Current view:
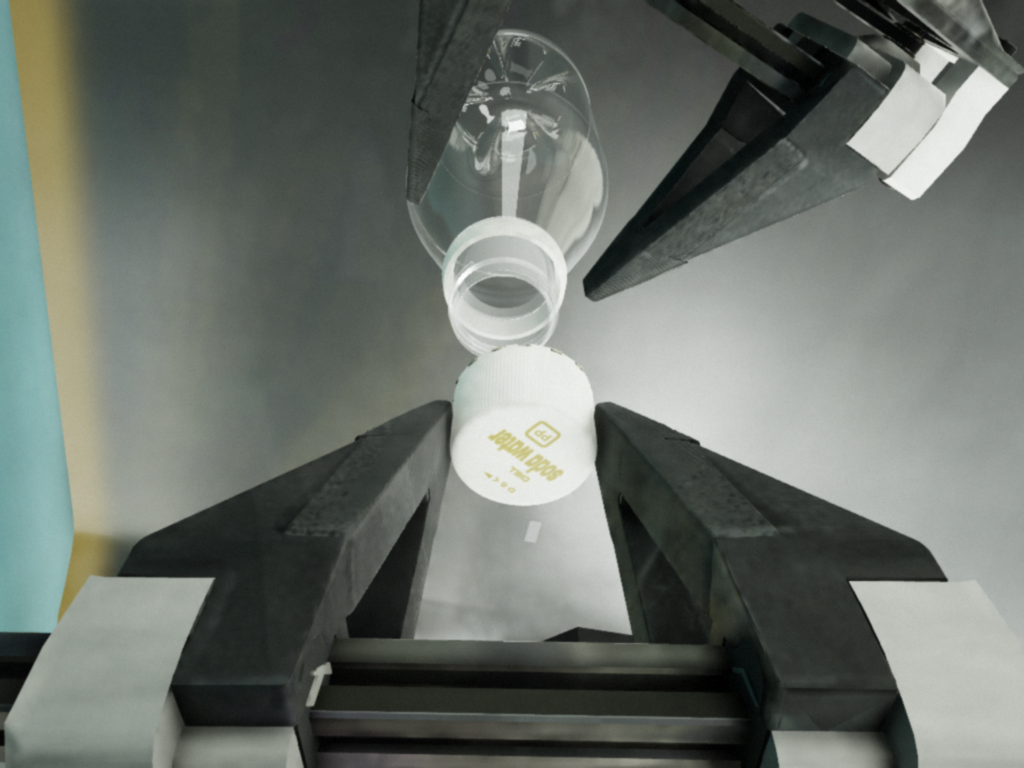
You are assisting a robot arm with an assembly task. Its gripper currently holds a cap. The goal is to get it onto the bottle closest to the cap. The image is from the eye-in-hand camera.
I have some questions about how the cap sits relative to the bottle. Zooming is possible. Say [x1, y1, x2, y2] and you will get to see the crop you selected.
[370, 200, 660, 490]
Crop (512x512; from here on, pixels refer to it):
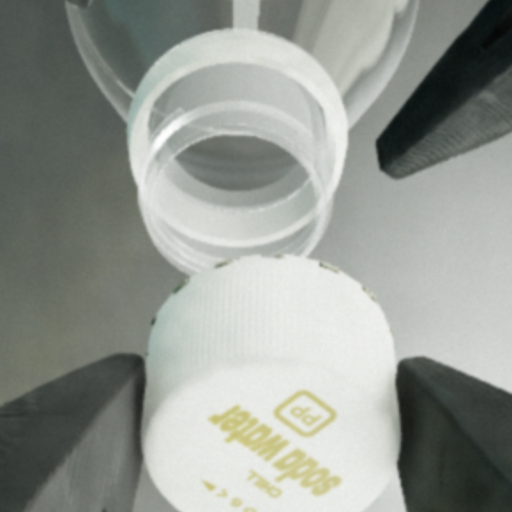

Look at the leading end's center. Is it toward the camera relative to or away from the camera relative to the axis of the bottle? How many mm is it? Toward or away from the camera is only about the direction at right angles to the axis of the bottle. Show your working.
Leading end at (270, 352), bottle at (235, 208)
Gap along the axis ≈ 19.8 mm
Pushed straight on, it lands at (269, 268)
Its miss has a component of 59.6 px away from the camera
Scale that way ≈ 6.47 px/mm
Offset = 59.6 / 6.47 = 9.2 mm
Answer: 9.2 mm away

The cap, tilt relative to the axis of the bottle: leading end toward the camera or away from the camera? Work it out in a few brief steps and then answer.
If it were straight, the cap would be seen about 35° from end-on
It's seen about 40° from end-on
Its tail end leans 40 - 35 = 5° away from the camera, so its leading end points toward the camera
Answer: Toward

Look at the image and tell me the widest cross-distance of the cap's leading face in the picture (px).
247

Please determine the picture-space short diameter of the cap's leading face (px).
190

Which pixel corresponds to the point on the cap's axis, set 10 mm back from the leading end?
(270, 406)

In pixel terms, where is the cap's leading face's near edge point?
(272, 250)

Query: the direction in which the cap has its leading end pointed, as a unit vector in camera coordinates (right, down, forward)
[0.01, -0.62, 0.78]

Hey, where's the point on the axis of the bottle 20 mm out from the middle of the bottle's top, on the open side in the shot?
(232, 289)
